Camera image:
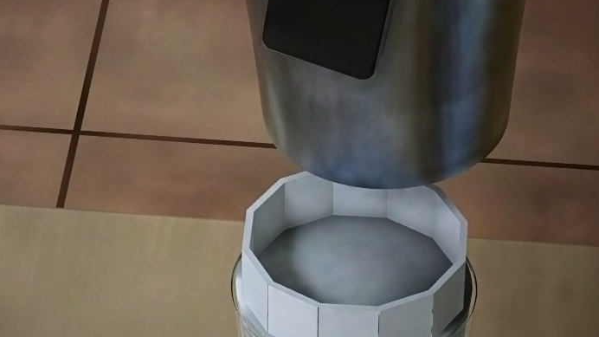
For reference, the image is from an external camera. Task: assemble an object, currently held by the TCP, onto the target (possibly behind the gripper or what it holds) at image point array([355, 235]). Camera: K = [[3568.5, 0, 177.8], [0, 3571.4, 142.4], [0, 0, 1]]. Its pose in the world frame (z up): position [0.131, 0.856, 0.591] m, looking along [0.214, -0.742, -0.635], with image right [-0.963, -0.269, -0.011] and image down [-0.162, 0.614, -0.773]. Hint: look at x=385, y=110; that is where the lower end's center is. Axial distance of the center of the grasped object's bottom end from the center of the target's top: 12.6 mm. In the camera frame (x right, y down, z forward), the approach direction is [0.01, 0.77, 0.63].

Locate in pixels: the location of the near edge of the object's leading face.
x=383, y=190

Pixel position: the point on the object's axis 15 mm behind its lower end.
x=385, y=49

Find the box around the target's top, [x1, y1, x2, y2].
[242, 163, 467, 310]

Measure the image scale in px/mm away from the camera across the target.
3.4

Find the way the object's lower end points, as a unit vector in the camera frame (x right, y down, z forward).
[0.04, 0.77, 0.63]

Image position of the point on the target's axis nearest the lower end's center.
x=356, y=185

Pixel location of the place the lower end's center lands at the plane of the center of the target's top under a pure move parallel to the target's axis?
x=383, y=160

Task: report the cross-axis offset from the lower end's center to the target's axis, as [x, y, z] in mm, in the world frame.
[0.2, 23.3, 0.0]

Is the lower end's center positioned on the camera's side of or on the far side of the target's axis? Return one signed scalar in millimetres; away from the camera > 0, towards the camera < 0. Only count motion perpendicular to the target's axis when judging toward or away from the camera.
23

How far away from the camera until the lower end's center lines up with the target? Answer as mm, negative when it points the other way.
-23

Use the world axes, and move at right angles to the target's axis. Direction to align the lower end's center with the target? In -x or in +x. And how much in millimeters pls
0 mm

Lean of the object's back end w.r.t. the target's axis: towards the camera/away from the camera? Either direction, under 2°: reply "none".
none

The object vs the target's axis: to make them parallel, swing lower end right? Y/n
no

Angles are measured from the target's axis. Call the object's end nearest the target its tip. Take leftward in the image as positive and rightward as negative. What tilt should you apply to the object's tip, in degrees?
2°

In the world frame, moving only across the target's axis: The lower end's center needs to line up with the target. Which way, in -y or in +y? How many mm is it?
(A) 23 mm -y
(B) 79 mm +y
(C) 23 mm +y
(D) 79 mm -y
C

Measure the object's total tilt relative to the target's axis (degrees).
2°
